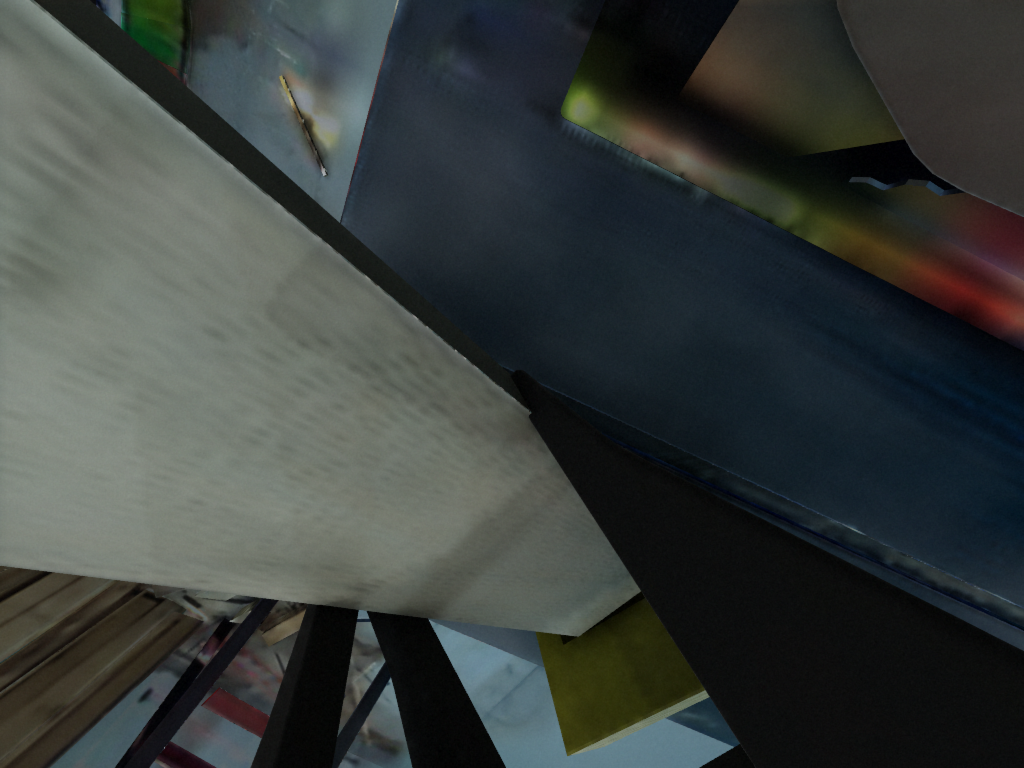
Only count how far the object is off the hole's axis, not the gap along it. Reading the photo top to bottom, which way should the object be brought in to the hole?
Toward the bottom
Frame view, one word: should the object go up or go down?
down
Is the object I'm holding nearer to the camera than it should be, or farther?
It's nearer than it should be.
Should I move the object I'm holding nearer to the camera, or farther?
I should move it farther.
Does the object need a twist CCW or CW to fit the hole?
It needs a 5° twist CW.
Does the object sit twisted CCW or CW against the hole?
It sits twisted 5° CCW.
